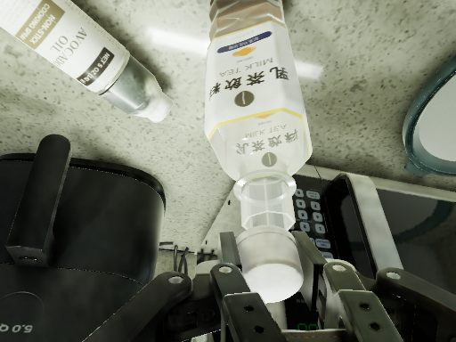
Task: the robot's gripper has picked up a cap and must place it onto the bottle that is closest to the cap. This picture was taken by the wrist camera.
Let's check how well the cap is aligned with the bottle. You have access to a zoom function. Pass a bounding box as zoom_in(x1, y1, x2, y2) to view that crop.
zoom_in(180, 180, 310, 310)
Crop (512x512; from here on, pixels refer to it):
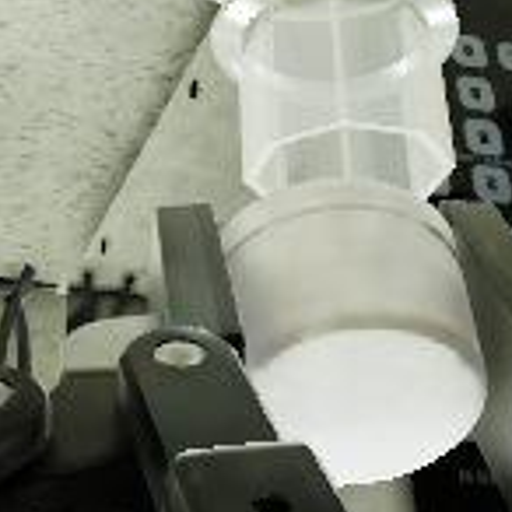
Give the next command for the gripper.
Tilt the cap's back end 4° left and 16° away from the camera, pivoting on its leading end. Shift the cap 3 mm right and 8 mm toward the camera. Then guide it straight on.
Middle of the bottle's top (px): (348, 174)
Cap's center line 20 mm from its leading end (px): (353, 398)
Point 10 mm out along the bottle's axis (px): (355, 247)
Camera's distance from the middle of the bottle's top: 16.6 cm
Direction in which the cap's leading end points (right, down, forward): [-0.05, -0.59, 0.80]
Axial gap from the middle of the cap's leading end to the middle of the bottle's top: 8 mm
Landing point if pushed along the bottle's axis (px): (325, 204)
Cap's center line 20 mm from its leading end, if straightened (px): (343, 420)
